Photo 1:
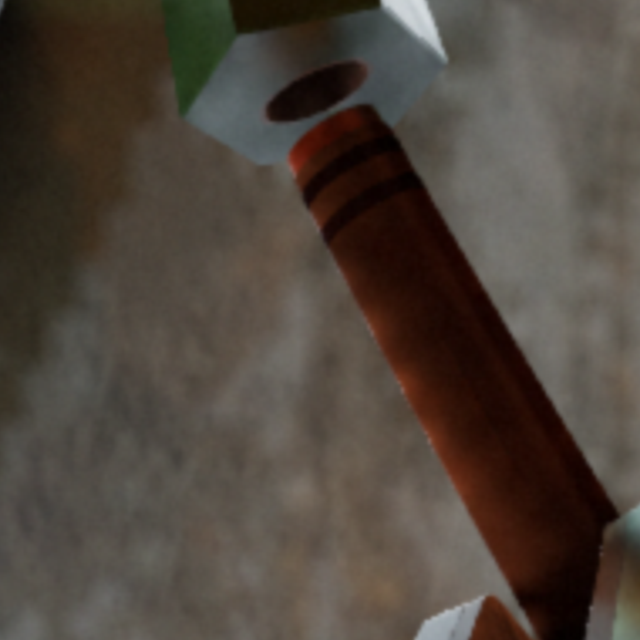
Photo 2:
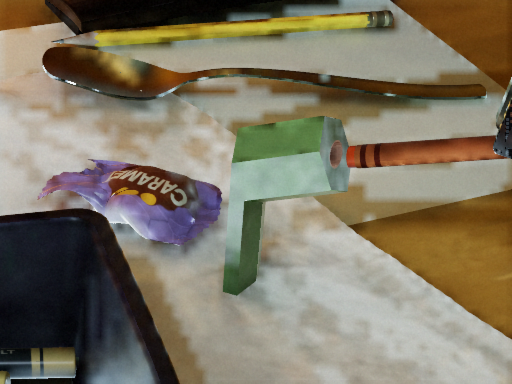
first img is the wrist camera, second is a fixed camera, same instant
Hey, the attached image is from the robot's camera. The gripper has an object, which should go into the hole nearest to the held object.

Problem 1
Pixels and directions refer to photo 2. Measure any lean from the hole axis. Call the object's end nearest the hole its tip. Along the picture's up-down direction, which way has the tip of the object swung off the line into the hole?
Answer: Upward

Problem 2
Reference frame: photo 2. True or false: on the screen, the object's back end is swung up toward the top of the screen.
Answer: False

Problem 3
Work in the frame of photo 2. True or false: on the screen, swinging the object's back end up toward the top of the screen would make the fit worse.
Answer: False

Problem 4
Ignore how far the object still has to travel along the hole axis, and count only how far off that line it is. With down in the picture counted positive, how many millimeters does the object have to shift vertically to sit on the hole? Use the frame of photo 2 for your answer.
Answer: -1.6 mm

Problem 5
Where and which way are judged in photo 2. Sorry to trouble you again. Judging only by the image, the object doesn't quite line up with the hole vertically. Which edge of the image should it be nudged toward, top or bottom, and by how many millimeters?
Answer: Top, 1.6 mm

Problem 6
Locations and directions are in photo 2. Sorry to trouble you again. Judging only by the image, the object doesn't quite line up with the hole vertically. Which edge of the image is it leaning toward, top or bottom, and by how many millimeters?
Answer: Bottom, 1.6 mm

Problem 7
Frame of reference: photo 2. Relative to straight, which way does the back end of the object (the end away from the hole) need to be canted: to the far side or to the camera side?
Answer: Camera side
